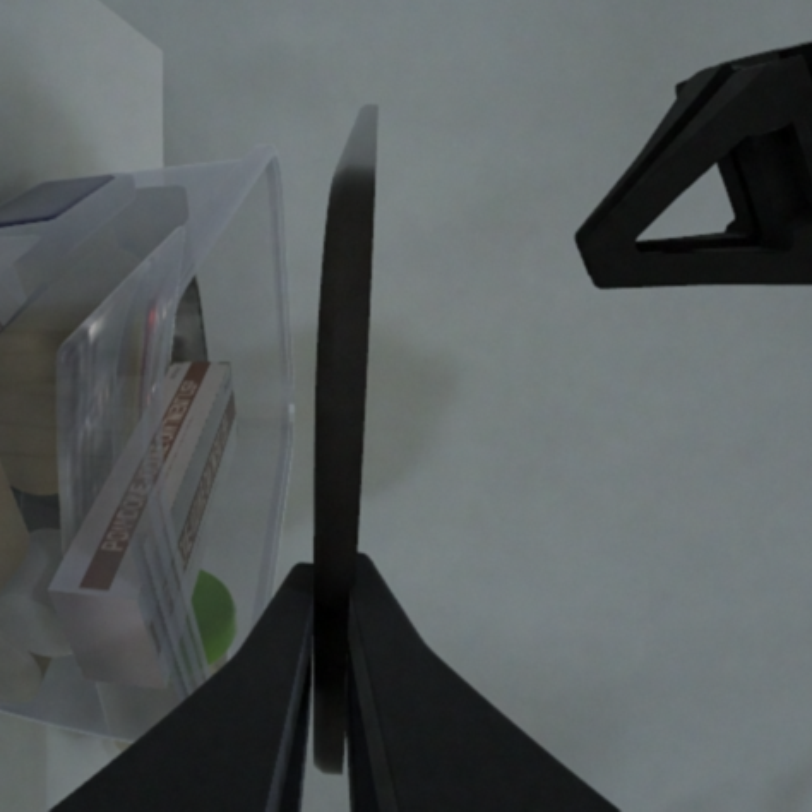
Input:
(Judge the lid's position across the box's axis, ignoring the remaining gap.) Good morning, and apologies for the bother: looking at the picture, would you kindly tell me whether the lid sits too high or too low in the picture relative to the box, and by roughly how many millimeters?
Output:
Too high, by 11 mm

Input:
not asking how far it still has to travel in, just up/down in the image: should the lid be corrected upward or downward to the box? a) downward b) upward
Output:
a

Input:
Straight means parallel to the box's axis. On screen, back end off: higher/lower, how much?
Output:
Lower, 4°

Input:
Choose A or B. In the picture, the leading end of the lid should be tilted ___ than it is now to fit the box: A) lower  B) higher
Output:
A

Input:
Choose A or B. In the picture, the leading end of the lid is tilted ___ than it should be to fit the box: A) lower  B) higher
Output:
B
